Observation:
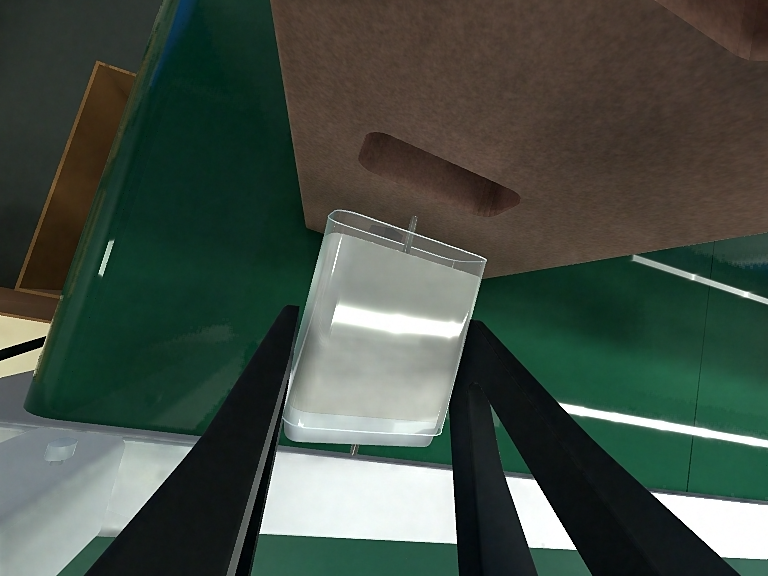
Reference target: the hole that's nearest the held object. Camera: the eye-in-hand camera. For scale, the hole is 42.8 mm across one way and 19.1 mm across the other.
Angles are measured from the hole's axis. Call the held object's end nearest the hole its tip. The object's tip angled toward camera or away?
toward

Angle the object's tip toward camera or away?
away

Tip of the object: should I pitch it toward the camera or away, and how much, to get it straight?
Away, 7°

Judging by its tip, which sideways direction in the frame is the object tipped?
Left

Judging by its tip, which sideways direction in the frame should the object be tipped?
Right

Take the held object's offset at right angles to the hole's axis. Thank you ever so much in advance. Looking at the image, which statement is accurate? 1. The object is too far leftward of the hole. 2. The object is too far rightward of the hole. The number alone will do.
1

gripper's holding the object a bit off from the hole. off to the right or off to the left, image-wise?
to the left

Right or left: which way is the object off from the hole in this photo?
It's off to the left.
